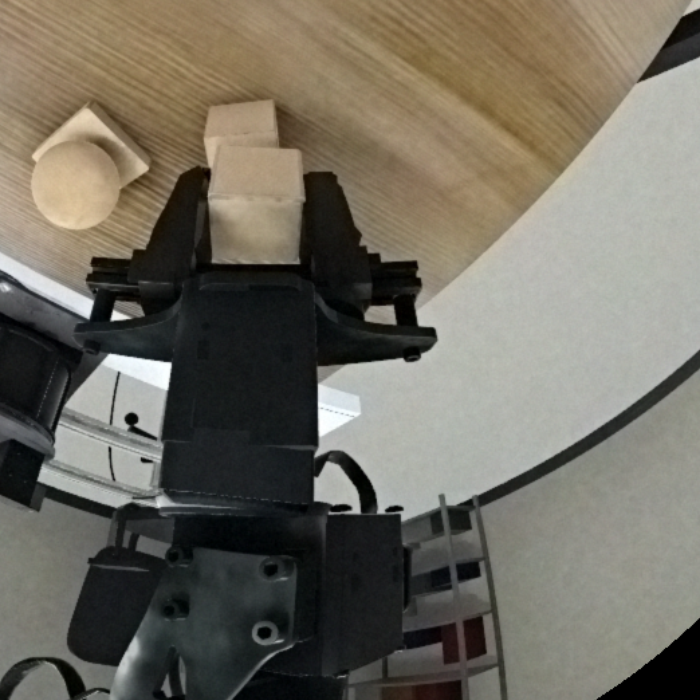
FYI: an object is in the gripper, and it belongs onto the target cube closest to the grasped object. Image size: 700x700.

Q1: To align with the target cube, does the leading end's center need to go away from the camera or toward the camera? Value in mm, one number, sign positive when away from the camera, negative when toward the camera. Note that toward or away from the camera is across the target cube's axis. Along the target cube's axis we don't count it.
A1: 6.3
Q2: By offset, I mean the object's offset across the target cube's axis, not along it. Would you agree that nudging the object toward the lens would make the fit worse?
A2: Yes
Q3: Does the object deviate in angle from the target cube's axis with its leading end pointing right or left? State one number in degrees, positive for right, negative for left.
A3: 1
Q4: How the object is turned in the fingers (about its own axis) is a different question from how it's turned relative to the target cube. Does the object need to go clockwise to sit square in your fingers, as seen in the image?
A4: No
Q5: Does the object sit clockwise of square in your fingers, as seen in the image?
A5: Yes
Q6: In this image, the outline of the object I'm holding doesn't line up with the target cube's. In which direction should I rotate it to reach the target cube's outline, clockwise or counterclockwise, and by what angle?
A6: Counterclockwise, 11°.
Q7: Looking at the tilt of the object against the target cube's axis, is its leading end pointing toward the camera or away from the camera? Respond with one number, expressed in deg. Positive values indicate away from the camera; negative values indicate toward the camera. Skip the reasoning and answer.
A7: -1
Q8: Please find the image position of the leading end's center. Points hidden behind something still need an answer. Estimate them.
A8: (257, 180)
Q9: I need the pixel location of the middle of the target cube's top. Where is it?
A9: (243, 163)
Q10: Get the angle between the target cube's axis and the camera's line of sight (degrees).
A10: 33 deg
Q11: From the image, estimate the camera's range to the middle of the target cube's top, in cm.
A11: 20.3 cm
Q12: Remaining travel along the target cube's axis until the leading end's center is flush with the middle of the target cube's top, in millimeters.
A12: 21.1 mm
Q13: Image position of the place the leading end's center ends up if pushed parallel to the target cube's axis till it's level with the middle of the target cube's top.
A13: (257, 151)
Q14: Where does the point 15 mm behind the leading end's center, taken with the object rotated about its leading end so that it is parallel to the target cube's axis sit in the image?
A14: (256, 205)
